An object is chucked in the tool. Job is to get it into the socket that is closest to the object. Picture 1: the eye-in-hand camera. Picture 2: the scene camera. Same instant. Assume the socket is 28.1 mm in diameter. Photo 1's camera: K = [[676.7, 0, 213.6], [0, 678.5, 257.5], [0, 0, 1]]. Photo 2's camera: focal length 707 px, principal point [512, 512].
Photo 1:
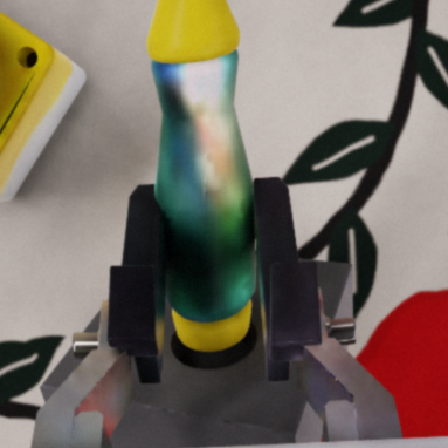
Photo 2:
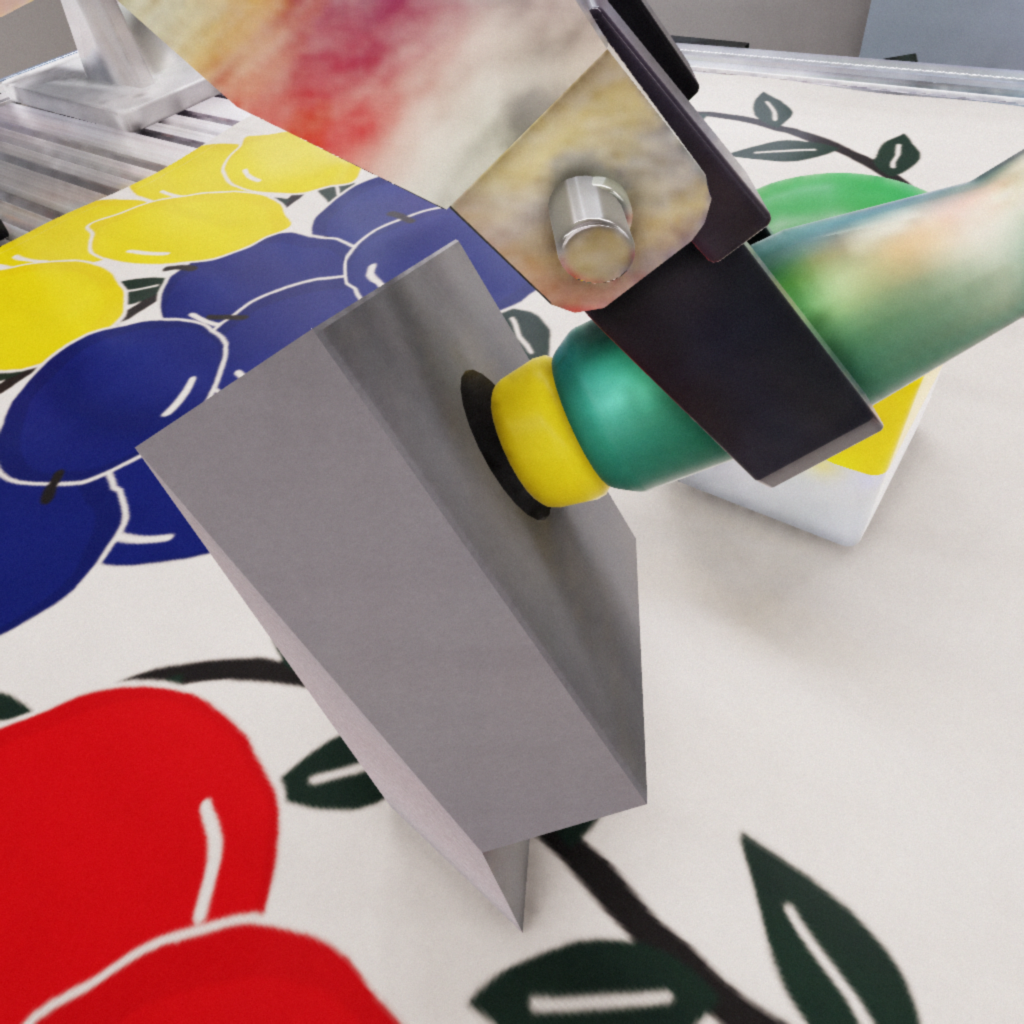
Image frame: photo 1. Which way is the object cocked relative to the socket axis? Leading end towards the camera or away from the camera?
towards
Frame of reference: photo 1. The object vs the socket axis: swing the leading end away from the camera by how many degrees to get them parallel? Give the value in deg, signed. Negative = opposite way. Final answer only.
3.1
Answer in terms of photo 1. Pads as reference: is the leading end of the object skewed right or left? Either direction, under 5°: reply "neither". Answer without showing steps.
neither
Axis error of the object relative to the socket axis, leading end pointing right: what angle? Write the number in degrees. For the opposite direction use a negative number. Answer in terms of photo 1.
-0.7
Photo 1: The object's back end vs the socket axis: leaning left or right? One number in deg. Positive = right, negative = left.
0.7
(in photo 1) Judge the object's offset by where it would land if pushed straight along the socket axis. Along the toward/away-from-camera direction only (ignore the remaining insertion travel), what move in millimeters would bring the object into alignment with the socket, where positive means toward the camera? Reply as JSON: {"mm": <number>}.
{"mm": 1.8}
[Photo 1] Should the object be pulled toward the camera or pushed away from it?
pulled
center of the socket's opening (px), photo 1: [213, 338]
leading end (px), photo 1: [213, 332]
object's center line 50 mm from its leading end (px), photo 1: [194, 188]
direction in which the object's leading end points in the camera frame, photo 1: [0.11, 0.86, 0.49]
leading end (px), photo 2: [519, 448]
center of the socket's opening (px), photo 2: [508, 444]
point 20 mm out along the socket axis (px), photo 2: [614, 388]
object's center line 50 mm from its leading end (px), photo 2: [815, 313]
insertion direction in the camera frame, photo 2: [-0.84, 0.41, 0.34]
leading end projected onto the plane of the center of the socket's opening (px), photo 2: [514, 451]
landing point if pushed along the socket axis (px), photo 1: [214, 334]
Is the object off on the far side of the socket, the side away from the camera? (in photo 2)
Yes
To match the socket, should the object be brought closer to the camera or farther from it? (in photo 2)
Closer
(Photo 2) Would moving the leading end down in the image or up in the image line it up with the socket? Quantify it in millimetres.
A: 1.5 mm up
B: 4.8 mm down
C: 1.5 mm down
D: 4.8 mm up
A
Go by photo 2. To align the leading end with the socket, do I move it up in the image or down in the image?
up
